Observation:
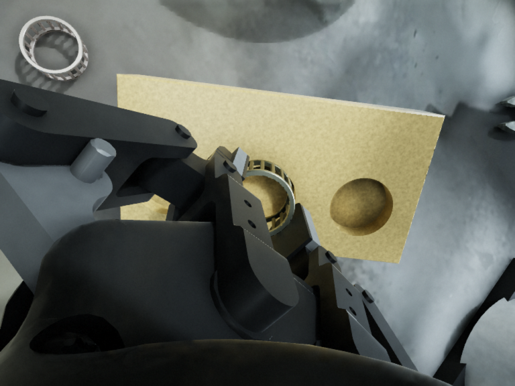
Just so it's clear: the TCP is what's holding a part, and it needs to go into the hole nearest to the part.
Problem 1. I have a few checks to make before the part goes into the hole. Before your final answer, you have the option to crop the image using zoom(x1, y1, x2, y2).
zoom(160, 120, 320, 280)
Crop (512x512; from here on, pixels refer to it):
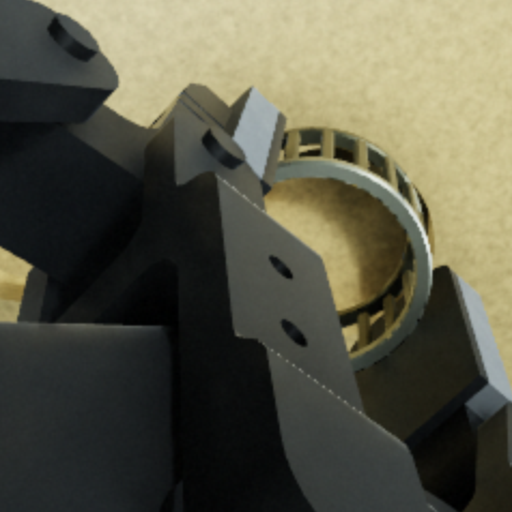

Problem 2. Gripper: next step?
Shift the part 3 mm right and 9 mm away from the camera. Then guide it straight in.

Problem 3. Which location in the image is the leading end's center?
[315, 229]

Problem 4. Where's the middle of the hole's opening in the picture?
[332, 245]

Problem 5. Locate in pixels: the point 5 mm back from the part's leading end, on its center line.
[314, 241]

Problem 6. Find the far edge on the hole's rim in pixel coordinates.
[332, 336]

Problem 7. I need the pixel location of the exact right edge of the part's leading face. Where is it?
[422, 230]

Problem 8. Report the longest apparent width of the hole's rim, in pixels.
203

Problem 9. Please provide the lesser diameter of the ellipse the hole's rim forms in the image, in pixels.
188

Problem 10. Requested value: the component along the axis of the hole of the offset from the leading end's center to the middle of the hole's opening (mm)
16

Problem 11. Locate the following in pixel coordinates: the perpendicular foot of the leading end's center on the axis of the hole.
[333, 281]

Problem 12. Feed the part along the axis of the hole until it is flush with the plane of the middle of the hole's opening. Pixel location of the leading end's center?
[316, 197]
